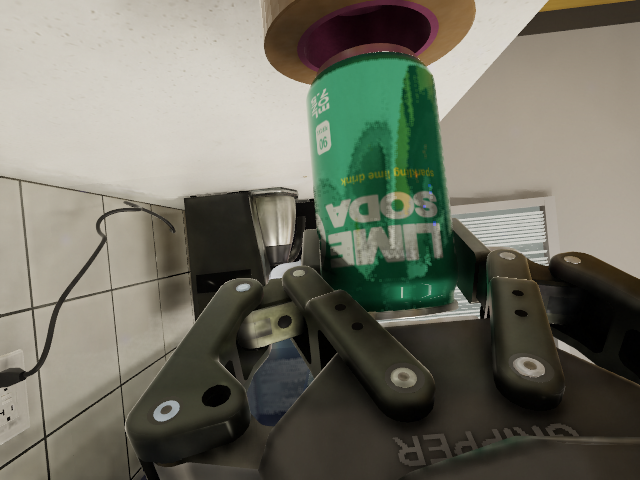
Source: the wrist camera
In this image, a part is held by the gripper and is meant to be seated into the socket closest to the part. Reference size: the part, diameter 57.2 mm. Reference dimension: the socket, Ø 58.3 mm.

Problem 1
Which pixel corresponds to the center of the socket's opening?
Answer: (366, 45)

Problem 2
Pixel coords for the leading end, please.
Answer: (366, 75)

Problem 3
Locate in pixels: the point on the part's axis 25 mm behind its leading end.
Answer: (372, 128)

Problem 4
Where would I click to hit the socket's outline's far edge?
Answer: (368, 72)

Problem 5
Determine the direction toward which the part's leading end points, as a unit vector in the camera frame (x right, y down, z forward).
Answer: [-0.09, -0.99, 0.10]

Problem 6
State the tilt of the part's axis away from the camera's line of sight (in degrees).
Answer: 61°

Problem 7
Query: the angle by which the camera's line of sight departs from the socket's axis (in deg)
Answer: 63°

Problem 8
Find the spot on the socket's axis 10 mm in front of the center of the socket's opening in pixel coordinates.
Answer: (368, 66)

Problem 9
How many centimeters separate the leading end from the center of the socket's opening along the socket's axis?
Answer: 1.6 cm

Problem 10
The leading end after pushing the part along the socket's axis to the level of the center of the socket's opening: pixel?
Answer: (362, 39)

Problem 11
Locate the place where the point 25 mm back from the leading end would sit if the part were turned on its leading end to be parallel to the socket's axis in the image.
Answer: (371, 129)

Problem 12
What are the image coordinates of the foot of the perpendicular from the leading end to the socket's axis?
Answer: (369, 79)

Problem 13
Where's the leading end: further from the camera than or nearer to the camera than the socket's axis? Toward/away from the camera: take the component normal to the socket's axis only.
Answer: nearer

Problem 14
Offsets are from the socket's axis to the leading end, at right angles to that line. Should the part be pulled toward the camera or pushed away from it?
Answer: pushed

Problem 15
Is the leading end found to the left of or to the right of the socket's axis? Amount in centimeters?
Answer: left, 0.1 cm

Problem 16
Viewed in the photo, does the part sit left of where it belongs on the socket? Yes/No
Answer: Yes

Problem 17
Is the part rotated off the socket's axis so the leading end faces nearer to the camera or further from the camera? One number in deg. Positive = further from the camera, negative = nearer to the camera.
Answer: 6

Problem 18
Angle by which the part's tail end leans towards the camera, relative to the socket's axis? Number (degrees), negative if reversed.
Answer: 6

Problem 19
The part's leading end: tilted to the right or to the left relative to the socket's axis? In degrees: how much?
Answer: 0°
